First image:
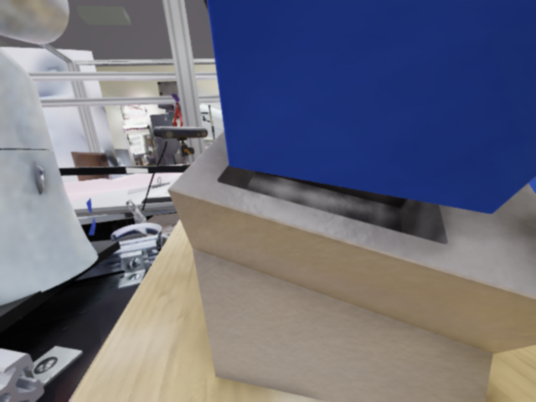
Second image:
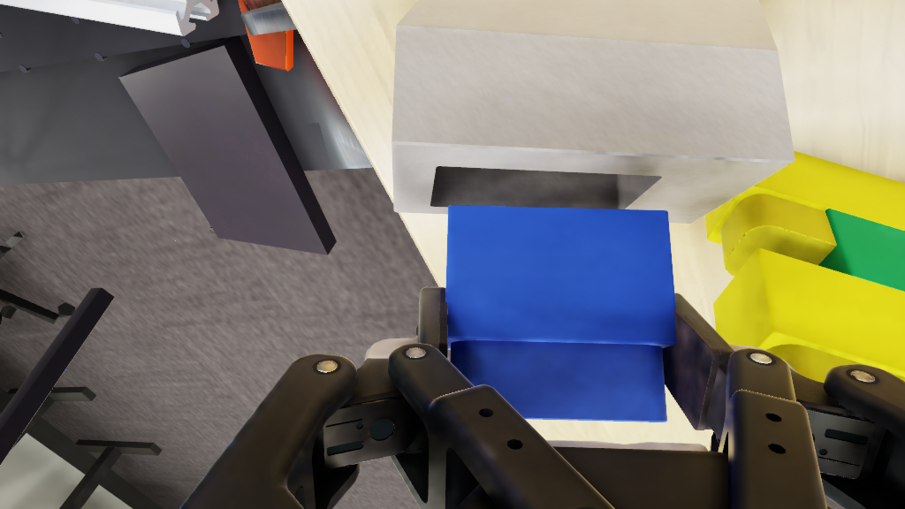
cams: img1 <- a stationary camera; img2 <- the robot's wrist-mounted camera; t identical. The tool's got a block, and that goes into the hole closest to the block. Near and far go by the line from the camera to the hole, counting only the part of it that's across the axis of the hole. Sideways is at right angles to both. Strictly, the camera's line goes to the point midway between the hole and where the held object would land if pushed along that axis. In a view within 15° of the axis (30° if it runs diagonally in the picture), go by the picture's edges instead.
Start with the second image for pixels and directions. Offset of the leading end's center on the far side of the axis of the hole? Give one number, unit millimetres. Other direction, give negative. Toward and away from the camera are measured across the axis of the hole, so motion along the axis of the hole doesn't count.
2.4
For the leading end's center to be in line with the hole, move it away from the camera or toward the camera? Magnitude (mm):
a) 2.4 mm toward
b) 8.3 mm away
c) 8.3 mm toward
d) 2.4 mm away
a
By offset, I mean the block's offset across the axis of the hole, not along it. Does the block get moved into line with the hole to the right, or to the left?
left
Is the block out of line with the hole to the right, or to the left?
right
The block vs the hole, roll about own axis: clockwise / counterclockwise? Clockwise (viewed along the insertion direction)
Counterclockwise
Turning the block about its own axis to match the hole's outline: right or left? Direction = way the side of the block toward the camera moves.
Right
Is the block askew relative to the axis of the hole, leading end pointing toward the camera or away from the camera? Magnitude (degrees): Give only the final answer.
1° away
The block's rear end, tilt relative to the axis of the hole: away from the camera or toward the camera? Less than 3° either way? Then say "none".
none
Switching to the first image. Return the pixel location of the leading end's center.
(348, 153)
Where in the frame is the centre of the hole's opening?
(329, 173)
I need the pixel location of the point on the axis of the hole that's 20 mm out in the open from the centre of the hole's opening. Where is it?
(346, 116)
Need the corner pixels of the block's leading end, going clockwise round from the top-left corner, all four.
(259, 115), (451, 142), (494, 215), (227, 166)
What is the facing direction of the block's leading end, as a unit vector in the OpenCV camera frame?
[-0.02, 0.69, 0.72]
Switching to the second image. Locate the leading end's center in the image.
(549, 224)
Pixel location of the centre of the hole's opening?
(537, 192)
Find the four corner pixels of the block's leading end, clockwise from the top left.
(448, 204), (669, 210), (634, 241), (448, 237)
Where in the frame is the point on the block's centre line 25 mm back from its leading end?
(550, 303)
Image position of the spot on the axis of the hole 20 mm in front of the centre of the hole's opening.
(539, 254)
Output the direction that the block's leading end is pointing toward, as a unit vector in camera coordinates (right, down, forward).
[0.02, -0.96, 0.27]
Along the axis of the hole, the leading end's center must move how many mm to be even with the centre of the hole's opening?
10.0 mm
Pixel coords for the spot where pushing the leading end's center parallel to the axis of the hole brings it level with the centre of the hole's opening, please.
(548, 194)
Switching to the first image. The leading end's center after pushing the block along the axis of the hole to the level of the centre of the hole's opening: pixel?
(339, 179)
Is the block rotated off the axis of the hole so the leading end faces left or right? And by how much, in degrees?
1° right
